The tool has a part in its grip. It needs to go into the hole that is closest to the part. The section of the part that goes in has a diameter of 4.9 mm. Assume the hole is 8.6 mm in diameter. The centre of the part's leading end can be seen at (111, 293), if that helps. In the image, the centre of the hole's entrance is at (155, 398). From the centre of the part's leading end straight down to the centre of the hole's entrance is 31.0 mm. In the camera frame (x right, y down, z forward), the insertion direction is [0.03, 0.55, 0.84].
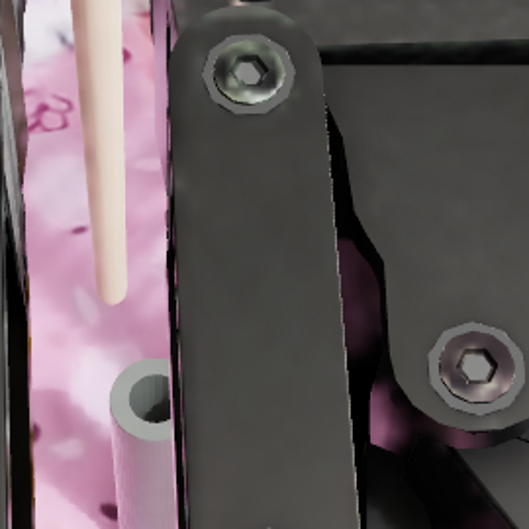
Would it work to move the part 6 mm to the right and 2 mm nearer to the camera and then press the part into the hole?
Not yet. Swing the part's back end 6° further from the camera, pivoting on its lower end. Then make that move, and slide it straight in.
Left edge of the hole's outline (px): (128, 400)
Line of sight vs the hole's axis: 27°
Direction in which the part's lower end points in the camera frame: [0.02, 0.45, 0.89]
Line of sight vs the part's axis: 24°
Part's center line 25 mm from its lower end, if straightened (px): (105, 203)
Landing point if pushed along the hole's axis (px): (118, 389)
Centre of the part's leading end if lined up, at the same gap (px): (151, 303)
